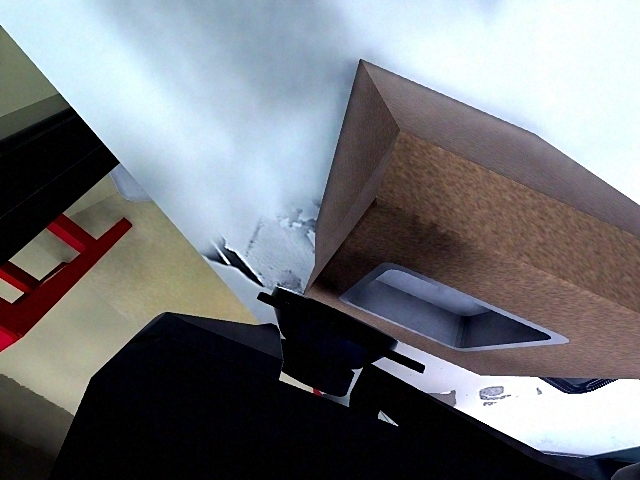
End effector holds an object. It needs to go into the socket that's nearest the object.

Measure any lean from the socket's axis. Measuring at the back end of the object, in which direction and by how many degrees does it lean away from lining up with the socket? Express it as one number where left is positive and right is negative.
+5°
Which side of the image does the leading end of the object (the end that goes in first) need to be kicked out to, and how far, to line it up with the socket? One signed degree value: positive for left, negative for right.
5°
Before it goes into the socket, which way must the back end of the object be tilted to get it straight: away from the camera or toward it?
The back end must be tilted 10° toward the camera.
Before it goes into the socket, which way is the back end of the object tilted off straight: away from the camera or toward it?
The back end is tilted 10° away from the camera.
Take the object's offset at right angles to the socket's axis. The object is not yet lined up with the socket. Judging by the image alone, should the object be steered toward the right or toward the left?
Toward the right
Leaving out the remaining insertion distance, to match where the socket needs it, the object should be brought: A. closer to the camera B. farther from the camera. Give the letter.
B
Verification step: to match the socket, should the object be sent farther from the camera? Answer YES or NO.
YES
